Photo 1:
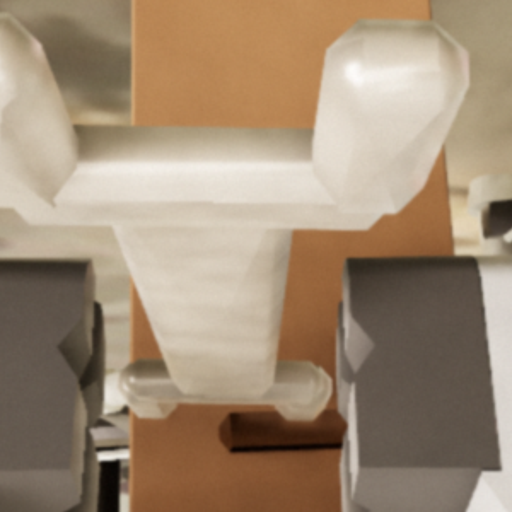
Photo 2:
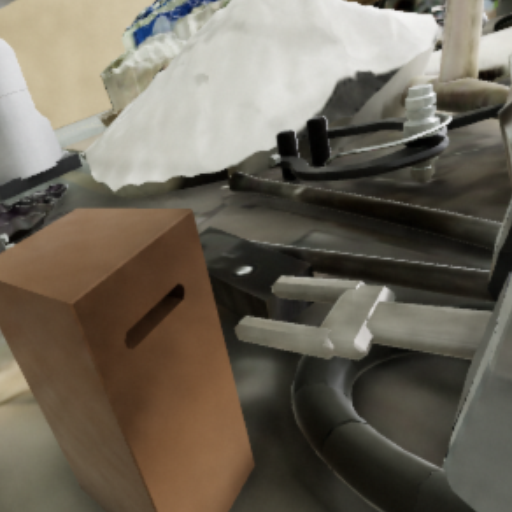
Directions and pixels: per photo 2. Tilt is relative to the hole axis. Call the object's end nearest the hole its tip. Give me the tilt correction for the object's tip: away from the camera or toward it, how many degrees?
Toward the camera, 3.7°
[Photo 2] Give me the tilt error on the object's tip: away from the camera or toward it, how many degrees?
Away from the camera, 3.7°
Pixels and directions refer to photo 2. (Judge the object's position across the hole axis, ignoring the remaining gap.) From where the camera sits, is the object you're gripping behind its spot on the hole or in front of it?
Behind
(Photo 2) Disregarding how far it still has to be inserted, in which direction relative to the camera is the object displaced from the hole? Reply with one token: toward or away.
away
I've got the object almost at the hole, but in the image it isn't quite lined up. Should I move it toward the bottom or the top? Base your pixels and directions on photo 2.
bottom
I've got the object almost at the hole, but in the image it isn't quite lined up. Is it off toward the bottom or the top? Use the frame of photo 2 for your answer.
top
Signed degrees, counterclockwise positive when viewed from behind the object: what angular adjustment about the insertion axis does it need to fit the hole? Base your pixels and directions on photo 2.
+2.8
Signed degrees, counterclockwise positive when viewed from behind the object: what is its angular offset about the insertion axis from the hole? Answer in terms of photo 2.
-2.8
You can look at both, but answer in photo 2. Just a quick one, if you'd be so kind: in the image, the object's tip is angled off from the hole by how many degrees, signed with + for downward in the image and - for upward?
+3.8°
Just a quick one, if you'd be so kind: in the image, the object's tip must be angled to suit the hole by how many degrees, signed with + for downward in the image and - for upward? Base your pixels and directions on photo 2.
-3.8°
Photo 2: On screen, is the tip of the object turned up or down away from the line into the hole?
down
